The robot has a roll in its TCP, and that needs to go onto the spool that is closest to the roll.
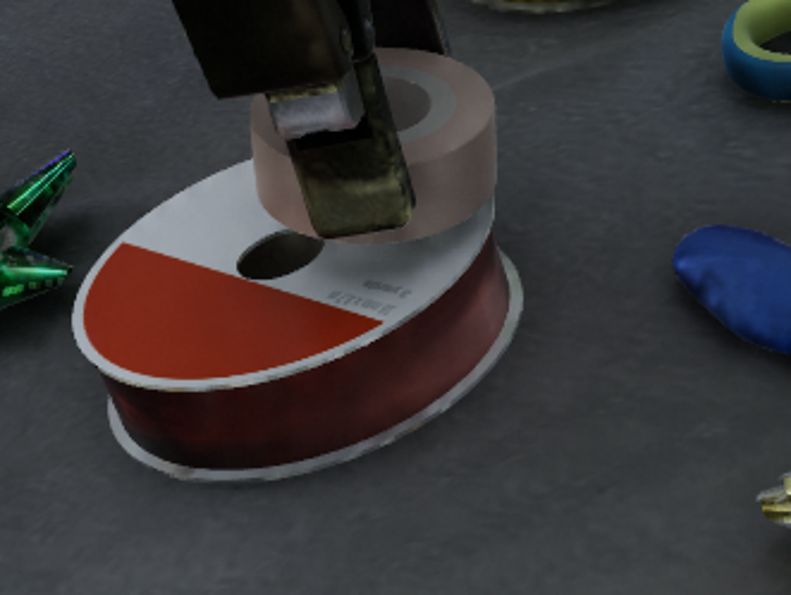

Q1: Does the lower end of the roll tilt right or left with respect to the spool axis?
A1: left
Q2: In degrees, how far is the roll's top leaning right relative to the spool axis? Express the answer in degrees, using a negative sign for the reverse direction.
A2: 13
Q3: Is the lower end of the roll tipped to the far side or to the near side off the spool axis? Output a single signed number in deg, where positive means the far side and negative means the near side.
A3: 5
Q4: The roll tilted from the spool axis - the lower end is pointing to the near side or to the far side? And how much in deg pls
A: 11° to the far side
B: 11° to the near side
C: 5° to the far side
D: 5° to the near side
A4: C
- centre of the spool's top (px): (280, 252)
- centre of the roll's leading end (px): (376, 181)
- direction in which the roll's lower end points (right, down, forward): [0.06, 0.82, 0.58]
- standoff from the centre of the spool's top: 9 mm
